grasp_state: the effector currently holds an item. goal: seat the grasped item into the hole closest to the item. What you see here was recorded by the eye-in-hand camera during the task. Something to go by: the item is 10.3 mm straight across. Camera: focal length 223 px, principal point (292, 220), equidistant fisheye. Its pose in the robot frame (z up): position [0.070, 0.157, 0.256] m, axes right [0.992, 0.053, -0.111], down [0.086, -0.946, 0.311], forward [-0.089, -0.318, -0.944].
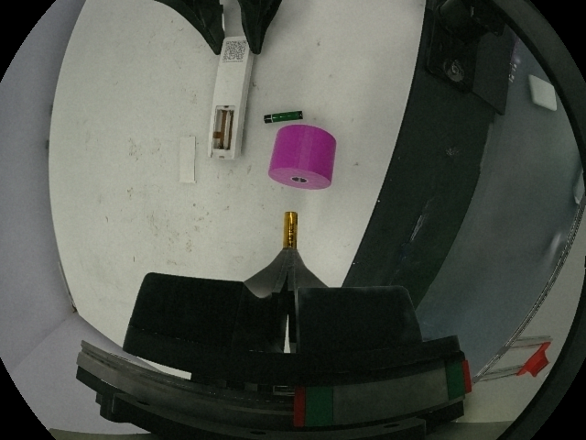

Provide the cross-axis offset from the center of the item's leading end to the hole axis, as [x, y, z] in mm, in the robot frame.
[0.9, -4.1, -8.4]
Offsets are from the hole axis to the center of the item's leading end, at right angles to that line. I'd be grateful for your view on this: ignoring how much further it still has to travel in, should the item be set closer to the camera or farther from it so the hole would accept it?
farther
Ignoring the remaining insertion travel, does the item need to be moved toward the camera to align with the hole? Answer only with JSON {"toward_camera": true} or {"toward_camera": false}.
{"toward_camera": false}
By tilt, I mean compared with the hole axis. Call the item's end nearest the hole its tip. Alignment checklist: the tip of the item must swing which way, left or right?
right
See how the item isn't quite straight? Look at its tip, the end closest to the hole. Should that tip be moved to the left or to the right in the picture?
Right
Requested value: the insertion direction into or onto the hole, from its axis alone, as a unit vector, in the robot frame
[0.08, 0.90, -0.43]
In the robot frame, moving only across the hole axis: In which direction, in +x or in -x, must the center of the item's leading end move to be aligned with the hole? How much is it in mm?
+x, 1 mm
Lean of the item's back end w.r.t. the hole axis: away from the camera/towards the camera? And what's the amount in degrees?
towards, 3 degrees
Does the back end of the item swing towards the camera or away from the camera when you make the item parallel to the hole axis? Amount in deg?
away, 3 degrees
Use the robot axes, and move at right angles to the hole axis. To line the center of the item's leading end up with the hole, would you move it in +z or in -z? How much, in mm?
Hard to tell from this view: probably between 18 mm -z and 5 mm -z. A closer look or another angle would help.
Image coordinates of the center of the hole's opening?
(299, 179)
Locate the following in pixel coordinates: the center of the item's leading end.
(291, 212)
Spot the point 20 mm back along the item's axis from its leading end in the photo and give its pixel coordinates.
(290, 239)
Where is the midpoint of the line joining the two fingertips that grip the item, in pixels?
(290, 246)
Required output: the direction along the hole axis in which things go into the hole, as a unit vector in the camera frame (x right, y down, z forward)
[0.17, -0.98, 0.12]
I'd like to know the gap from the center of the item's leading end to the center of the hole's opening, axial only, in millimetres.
29 mm
